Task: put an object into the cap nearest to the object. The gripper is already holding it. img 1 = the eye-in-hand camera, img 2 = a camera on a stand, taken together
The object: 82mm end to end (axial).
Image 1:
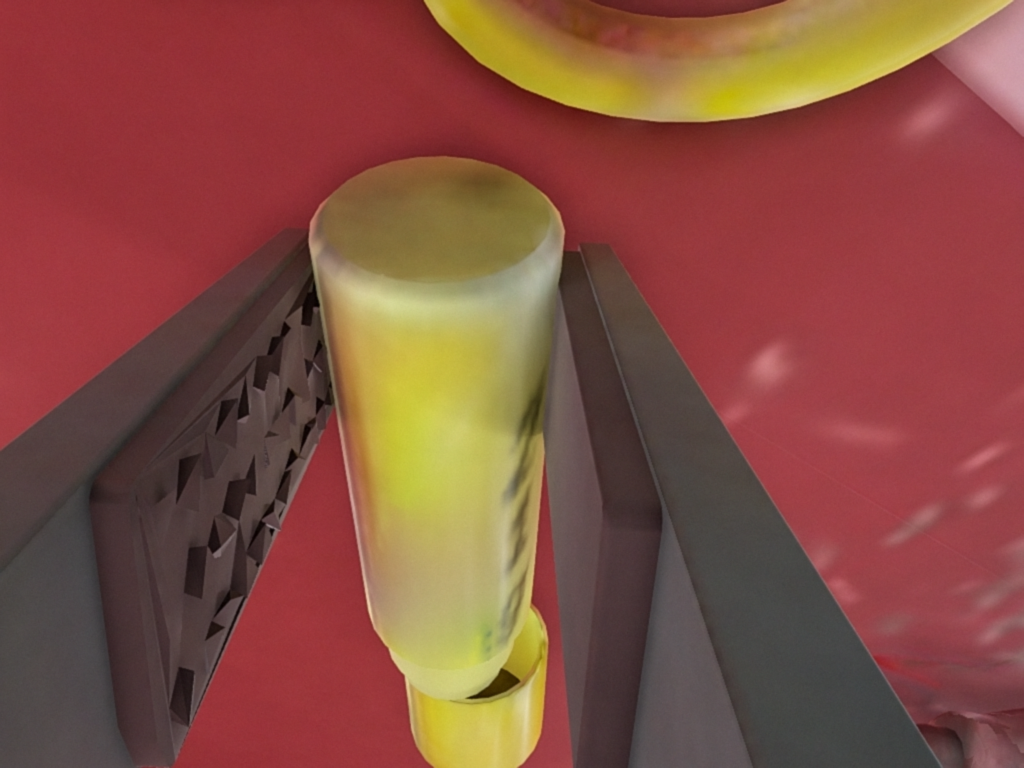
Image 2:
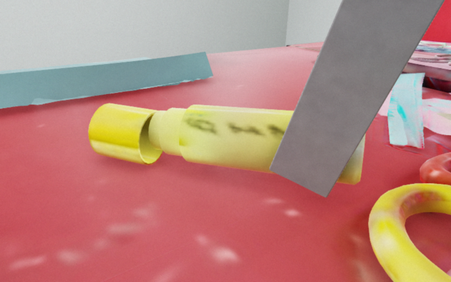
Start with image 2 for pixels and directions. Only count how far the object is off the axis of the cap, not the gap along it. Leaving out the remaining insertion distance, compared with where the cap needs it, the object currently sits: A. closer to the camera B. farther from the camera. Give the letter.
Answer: B

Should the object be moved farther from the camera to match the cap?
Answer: No

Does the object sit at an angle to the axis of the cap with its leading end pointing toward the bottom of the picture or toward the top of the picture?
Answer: Down

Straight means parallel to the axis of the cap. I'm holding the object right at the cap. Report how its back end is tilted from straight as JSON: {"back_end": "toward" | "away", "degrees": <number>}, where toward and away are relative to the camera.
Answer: {"back_end": "toward", "degrees": 3}

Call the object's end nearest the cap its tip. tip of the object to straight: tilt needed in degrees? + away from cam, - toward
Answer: -3°
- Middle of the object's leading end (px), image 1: [451, 649]
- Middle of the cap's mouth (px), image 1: [475, 640]
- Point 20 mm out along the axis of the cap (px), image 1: [473, 563]
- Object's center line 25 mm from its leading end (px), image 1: [449, 561]
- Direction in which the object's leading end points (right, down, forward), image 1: [-0.03, 0.72, 0.70]
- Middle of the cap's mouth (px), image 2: [153, 137]
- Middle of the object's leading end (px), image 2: [160, 130]
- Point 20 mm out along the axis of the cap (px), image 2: [195, 145]
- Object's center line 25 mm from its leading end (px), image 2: [211, 135]
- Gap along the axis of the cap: 1 mm
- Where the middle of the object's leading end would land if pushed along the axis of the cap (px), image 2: [157, 129]
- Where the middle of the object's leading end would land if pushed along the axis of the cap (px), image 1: [452, 653]

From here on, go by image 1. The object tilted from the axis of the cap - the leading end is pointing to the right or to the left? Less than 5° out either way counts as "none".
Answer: none
